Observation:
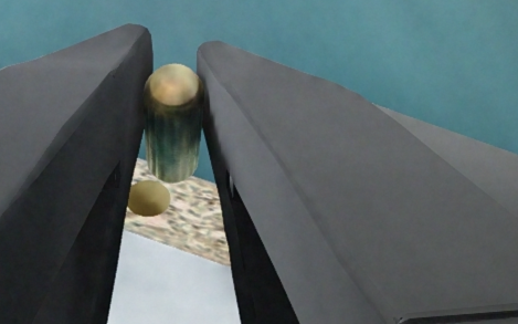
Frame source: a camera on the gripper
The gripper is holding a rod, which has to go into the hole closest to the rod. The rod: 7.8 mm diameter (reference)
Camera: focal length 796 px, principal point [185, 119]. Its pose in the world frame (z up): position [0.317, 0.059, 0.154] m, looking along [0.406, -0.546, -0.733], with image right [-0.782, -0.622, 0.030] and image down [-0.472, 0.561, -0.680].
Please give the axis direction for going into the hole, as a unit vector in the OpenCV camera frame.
[-0.03, 0.68, 0.73]

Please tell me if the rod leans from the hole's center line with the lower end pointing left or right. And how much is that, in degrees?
right, 1 deg

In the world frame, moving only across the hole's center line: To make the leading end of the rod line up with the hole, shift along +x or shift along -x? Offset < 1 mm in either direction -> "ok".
+x

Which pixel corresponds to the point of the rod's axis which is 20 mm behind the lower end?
[173, 101]

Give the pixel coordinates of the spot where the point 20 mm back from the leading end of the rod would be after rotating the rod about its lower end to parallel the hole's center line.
[174, 68]

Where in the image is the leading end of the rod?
[172, 165]

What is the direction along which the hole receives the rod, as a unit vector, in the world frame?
[0.00, 0.00, -1.00]

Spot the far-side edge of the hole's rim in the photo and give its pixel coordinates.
[148, 180]

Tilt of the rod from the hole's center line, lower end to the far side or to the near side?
far side

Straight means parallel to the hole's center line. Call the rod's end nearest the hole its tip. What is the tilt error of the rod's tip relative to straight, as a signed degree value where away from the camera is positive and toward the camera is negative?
+16°

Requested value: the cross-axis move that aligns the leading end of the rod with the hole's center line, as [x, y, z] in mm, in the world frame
[8.5, -4.1, 0.0]

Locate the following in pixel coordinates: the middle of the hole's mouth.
[147, 198]

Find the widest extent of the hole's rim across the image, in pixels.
46 px

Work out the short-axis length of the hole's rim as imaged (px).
36 px

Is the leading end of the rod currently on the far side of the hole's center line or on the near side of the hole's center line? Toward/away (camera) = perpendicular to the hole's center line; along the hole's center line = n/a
near side

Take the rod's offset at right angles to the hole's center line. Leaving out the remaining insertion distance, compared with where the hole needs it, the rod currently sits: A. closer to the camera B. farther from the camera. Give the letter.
A

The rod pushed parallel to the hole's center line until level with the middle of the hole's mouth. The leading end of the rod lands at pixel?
[170, 239]

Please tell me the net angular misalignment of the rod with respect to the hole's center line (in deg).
16 deg

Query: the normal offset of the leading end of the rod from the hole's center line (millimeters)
9.4 mm
